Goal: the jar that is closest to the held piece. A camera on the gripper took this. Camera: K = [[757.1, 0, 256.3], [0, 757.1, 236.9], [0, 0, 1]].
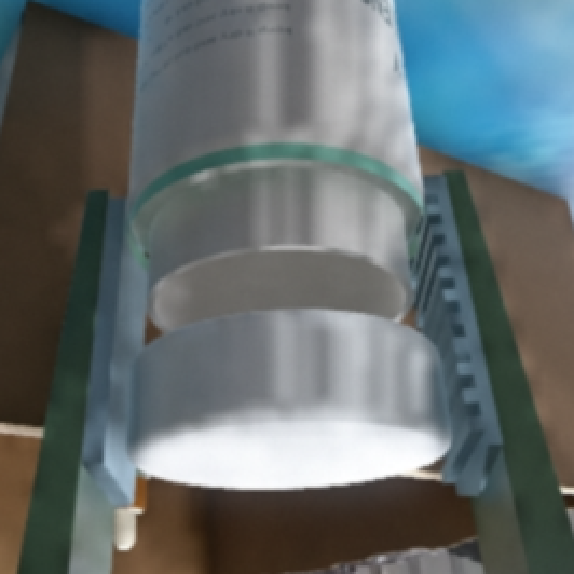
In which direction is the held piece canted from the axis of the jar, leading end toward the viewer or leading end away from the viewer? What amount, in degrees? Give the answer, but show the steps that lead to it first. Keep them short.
Leading end at (284, 365)
10 mm back along its center line: (287, 425)
If it were straight, that would be at (287, 425)
The difference has a component of 0.3 px away from the viewer
At about 1.73 px/mm, that's 0.3 / 1.73 = 0.2 mm
Its back end leans asin(0.2 / 10) = 1° that way, so its leading end points toward the viewer
Answer: Toward, 1°

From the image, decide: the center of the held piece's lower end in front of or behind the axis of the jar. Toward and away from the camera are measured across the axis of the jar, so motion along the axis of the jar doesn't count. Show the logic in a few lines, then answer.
Leading end at (284, 365), jar at (279, 309)
Gap along the axis ≈ 6.8 mm
Pushed straight on, it lands at (282, 327)
Its miss has a component of 18.0 px away from the viewer
Scale that way ≈ 2.4 px/mm
Offset = 18.0 / 2.4 = 7.5 mm
Answer: Behind

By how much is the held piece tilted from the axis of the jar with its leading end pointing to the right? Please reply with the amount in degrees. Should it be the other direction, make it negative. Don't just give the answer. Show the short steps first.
Leading end at (284, 365)
10 mm back along its center line: (287, 425)
If it were straight, that would be at (287, 425)
The difference has a component of 0.3 px to the right
At about 6.26 px/mm, that's 0.3 / 6.26 = 0.0 mm
Its back end leans asin(0.0 / 10) = 0° that way
Answer: 0
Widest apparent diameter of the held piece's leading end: 307 px
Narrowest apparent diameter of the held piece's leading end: 101 px
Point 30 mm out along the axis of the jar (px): (288, 502)
